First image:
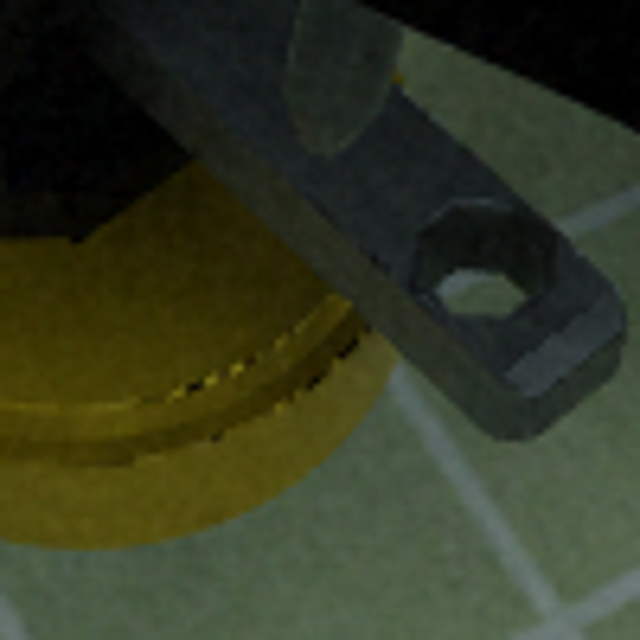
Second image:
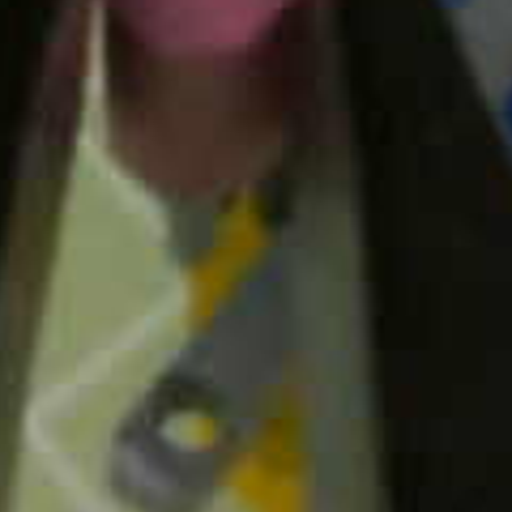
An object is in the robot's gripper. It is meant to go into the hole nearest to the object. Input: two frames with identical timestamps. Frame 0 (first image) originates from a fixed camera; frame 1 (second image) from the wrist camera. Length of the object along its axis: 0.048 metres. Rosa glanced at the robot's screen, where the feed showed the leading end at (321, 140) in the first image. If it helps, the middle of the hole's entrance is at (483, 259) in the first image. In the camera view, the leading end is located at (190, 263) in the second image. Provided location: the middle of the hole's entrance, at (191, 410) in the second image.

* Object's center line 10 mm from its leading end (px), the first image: (350, 27)
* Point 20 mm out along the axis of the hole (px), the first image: (510, 36)
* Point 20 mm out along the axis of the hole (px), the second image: (194, 283)
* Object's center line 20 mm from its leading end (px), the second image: (193, 153)
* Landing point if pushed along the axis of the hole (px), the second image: (189, 318)
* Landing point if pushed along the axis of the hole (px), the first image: (320, 237)

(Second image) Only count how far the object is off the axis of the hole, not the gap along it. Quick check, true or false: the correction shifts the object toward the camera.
True

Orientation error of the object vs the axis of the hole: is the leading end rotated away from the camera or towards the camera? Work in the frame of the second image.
Away

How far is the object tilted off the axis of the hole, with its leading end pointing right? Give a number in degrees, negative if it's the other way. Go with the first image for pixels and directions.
-7

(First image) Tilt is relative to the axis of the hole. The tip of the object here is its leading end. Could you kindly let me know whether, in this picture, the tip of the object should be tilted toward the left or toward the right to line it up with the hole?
The tip should be tilted toward the right.
